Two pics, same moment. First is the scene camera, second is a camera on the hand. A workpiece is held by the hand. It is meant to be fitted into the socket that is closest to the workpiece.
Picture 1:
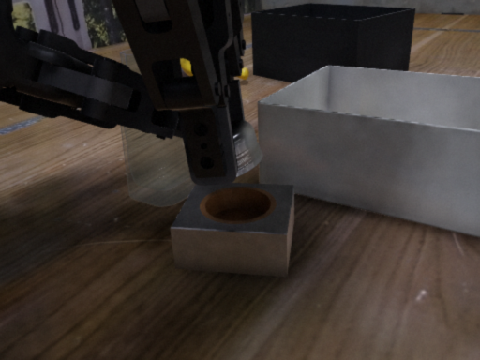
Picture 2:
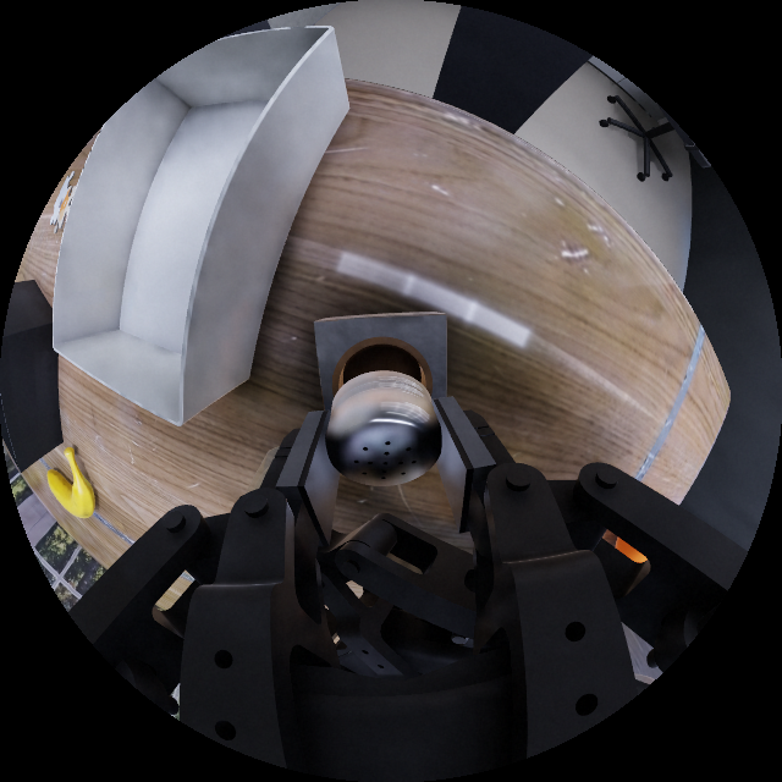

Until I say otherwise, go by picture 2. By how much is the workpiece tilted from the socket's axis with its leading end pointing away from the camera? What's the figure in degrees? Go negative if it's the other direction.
-19.5
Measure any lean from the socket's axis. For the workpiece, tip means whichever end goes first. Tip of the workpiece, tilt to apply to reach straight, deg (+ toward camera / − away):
-19.5°
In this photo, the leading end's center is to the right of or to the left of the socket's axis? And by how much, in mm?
left, 0.2 mm
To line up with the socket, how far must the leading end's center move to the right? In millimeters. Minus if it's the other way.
0.2
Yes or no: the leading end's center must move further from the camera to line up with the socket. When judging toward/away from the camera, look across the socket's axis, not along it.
no
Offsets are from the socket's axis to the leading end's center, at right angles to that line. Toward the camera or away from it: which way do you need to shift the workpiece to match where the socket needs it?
Toward
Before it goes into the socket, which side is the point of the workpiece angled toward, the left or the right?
It's angled toward the left.
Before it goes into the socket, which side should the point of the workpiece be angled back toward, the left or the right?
It should be angled back toward the right.
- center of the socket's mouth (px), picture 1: [237, 203]
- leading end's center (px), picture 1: [232, 166]
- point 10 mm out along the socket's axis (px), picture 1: [237, 187]
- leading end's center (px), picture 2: [382, 412]
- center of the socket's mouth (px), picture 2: [382, 387]
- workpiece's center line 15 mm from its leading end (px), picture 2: [384, 447]
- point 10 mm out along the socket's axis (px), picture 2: [382, 395]
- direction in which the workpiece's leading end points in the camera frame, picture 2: [-0.07, -0.62, 0.79]
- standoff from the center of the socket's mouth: 21.9 mm
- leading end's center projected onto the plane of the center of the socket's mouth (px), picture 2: [382, 391]
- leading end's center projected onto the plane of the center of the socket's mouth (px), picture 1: [235, 203]
